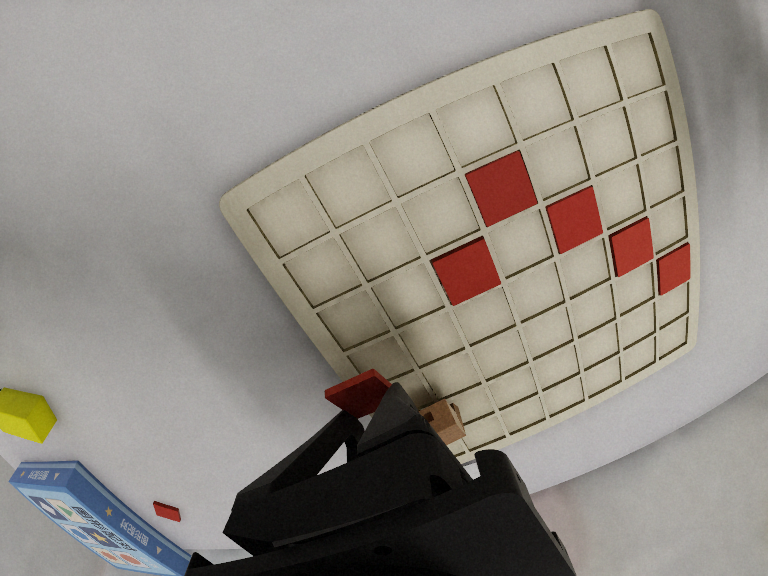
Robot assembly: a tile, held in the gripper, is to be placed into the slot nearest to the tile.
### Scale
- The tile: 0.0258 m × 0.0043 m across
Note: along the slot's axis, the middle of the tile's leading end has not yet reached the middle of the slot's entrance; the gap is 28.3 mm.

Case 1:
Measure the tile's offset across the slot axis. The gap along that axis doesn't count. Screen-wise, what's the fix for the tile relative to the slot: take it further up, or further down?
Take it further down on the screen.
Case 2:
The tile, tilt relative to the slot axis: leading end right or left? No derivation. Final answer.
right
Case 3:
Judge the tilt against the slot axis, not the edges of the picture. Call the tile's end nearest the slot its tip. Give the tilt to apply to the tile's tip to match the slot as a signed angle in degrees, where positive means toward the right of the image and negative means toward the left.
-7.0°
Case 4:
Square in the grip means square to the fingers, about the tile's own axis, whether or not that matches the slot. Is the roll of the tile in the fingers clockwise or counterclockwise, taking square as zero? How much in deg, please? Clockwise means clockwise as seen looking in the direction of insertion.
clockwise, 5.6°
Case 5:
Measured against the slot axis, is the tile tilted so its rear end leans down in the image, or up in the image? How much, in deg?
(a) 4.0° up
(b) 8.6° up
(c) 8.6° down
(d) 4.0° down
a
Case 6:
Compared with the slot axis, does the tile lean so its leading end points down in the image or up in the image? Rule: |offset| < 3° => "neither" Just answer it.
down
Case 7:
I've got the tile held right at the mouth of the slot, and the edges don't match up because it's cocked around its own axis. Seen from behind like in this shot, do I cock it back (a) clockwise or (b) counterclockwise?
b
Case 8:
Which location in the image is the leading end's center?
(379, 406)
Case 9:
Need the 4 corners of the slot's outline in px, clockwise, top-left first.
(385, 432), (430, 411), (434, 419), (388, 441)
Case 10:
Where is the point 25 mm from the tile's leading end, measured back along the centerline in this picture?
(349, 384)
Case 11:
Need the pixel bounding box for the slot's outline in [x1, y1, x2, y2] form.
[385, 411, 434, 441]
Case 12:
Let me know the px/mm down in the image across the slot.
1.8
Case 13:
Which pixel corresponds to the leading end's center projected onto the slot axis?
(389, 409)
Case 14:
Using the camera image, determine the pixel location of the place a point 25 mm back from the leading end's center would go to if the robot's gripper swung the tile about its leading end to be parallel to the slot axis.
(355, 386)
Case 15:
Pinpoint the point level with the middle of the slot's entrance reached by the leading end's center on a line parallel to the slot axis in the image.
(400, 423)
